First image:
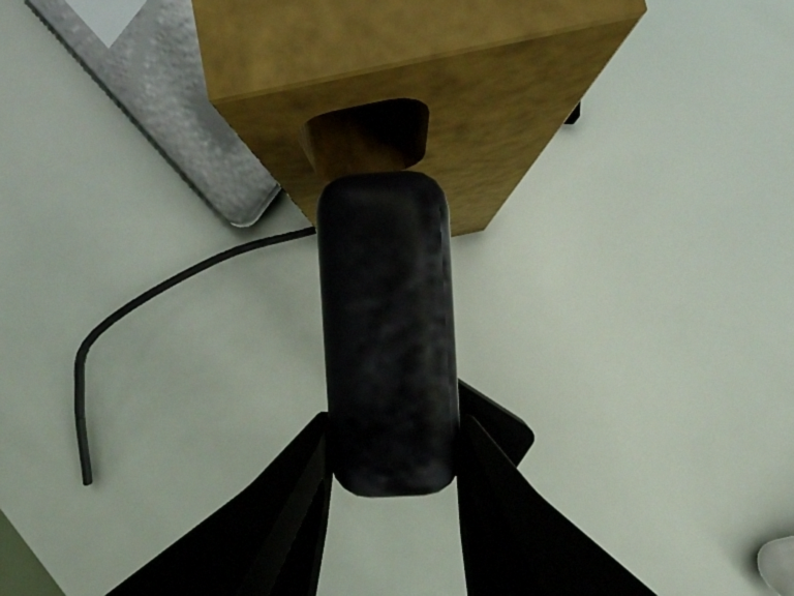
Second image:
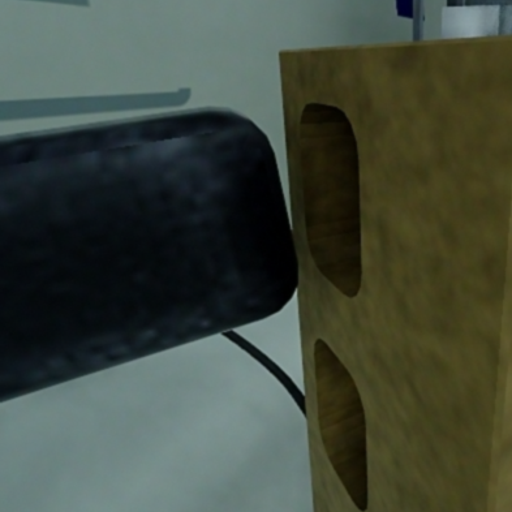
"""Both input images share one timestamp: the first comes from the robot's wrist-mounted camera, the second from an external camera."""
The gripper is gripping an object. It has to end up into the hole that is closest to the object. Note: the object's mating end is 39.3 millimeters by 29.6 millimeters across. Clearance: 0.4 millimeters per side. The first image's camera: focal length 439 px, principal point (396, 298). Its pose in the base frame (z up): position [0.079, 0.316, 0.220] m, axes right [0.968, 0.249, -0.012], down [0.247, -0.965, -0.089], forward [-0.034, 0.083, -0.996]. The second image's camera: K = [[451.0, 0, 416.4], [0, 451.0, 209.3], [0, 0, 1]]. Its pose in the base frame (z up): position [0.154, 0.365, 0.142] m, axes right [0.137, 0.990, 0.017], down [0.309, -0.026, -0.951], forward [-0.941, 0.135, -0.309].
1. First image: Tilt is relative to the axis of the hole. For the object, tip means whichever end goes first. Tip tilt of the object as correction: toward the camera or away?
As correction, the tip should be tilted 7° away from the camera.
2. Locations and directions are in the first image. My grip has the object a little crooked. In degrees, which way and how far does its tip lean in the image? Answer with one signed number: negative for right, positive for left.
-9°
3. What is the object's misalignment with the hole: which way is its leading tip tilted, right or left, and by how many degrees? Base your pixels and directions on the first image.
Right, 9 degrees
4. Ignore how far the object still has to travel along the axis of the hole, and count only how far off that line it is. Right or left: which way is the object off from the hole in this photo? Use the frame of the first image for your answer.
It's off to the right.
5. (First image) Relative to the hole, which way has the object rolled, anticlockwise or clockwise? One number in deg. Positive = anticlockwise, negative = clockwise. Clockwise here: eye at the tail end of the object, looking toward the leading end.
1
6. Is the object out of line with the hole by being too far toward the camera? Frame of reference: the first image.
Yes
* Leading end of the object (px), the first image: (382, 183)
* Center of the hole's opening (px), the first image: (367, 147)
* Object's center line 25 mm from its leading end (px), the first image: (387, 285)
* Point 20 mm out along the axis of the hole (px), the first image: (383, 224)
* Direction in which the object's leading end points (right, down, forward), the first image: [-0.05, -1.00, -0.04]
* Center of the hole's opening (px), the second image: (328, 199)
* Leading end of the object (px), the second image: (281, 201)
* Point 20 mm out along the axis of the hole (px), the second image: (230, 214)
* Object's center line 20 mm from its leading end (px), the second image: (171, 226)
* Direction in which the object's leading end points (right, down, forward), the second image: [0.90, -0.24, 0.37]
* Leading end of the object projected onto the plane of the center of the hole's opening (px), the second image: (330, 194)
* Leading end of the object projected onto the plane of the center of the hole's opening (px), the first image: (374, 143)
